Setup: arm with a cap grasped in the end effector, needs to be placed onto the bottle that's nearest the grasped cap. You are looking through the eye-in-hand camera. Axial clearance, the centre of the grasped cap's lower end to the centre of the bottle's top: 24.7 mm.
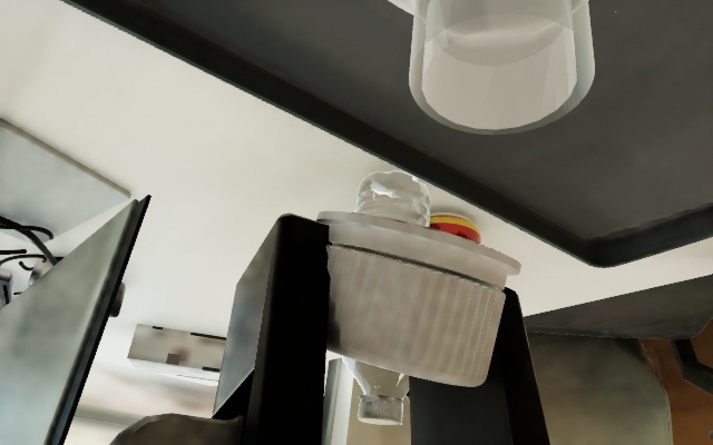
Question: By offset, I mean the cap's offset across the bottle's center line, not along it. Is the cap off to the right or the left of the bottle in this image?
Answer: The left
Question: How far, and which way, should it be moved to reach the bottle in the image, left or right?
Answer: 9.9 mm right
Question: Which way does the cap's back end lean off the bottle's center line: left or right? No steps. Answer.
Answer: left
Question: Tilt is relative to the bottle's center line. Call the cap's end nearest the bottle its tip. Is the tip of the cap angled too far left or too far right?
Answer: Too far right
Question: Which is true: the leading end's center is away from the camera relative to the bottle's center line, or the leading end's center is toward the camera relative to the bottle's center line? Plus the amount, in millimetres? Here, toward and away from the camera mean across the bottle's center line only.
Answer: away, 1.3 mm
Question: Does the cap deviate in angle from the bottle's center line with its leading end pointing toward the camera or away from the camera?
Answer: toward
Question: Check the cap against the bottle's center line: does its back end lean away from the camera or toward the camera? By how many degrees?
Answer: away, 18 degrees
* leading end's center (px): [418, 237]
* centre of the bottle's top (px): [496, 85]
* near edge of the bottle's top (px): [503, 28]
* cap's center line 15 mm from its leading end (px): [389, 348]
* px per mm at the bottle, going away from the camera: 4.6
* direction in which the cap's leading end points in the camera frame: [0.26, -0.96, 0.12]
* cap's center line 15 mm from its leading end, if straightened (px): [409, 348]
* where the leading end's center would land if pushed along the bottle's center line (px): [429, 91]
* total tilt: 21 degrees
